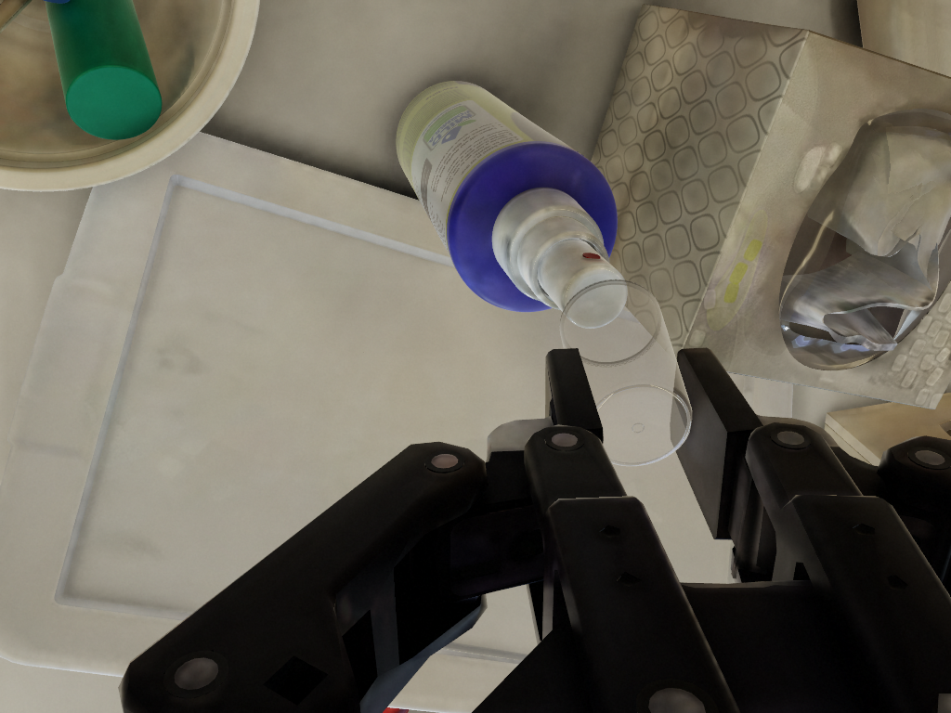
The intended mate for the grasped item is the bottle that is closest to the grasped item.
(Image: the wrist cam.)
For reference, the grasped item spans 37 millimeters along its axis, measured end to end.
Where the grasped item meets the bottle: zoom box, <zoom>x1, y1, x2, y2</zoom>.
<zoom>560, 240, 790, 470</zoom>
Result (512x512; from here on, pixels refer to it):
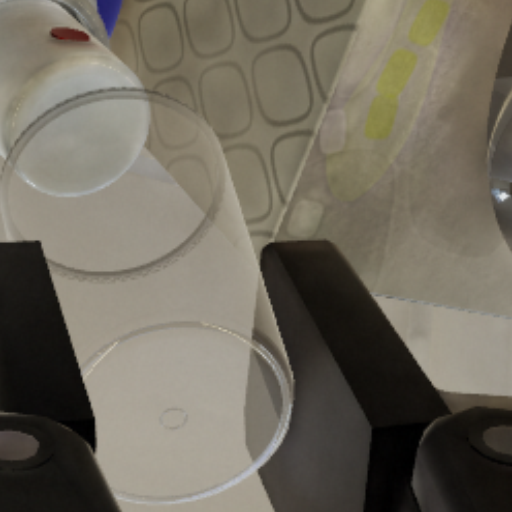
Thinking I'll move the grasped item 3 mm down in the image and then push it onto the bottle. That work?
No. That move goes the wrong way. Swing the grasped item's rear end 10.9 degrees right and 9.1 degrees up in the image, pivoting on its leading end. Shift the grasped item 3 mm up in the image. Then push it straight on.
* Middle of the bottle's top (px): (80, 129)
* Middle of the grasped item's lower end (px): (111, 186)
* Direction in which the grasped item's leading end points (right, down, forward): [-0.01, -0.57, 0.82]
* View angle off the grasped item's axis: 33.7 degrees
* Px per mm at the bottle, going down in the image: 8.9
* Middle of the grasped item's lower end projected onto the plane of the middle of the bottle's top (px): (85, 155)
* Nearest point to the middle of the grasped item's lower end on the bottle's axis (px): (107, 159)
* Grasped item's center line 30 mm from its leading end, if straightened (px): (230, 319)
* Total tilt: 14.3 degrees
